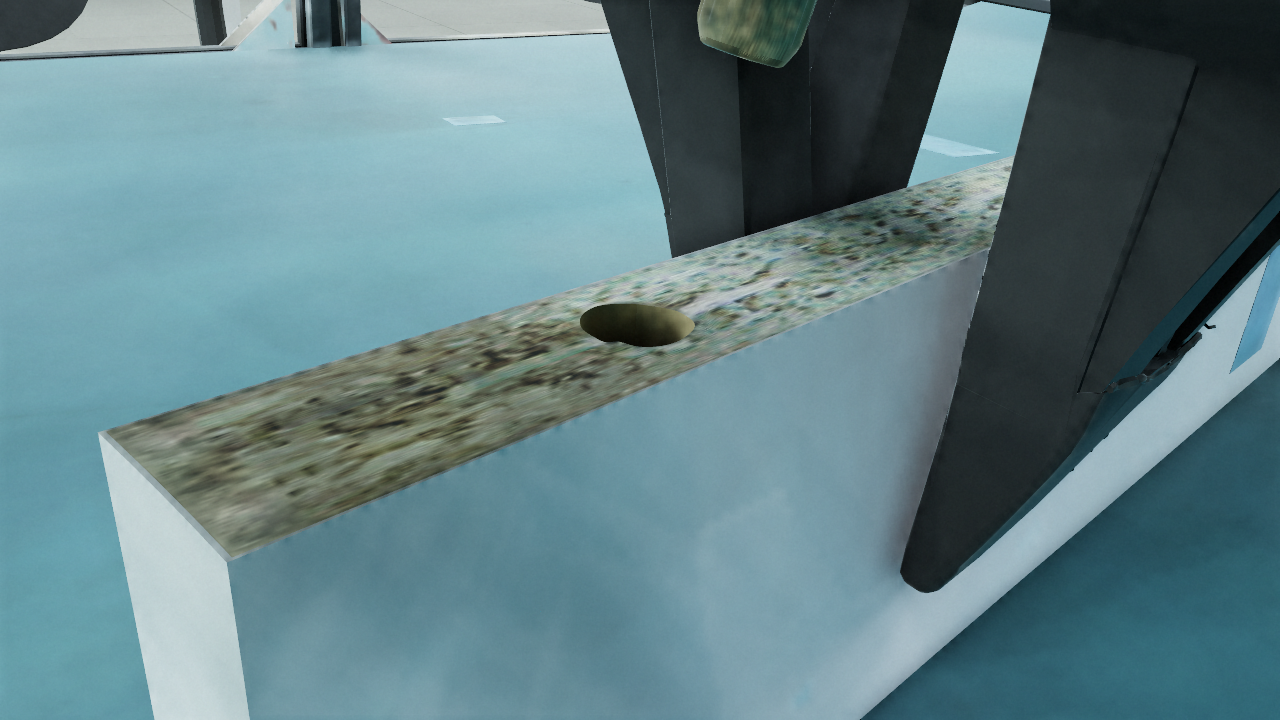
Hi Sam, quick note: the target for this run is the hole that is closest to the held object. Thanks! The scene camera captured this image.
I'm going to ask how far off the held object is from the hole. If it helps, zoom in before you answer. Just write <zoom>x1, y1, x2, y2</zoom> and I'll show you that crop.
<zoom>560, 0, 1030, 470</zoom>
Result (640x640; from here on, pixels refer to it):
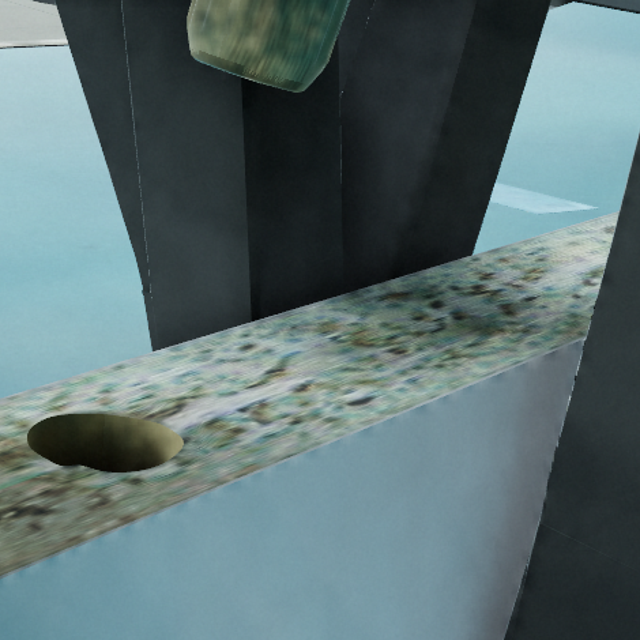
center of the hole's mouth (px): (105, 441)
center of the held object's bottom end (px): (246, 77)
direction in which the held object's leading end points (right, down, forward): [-0.29, 0.90, 0.33]
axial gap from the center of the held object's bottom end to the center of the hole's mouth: 18.4 mm
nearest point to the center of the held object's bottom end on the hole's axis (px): (130, 92)
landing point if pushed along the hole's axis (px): (212, 405)
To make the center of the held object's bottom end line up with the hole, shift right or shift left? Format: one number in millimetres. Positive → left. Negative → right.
5.7
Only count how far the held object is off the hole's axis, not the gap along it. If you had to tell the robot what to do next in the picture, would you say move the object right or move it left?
I'd say move it left.
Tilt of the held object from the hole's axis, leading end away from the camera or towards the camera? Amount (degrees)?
7° towards
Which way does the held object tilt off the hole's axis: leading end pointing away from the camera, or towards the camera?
towards
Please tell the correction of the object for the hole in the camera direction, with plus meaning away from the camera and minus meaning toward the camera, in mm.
-6.3 mm
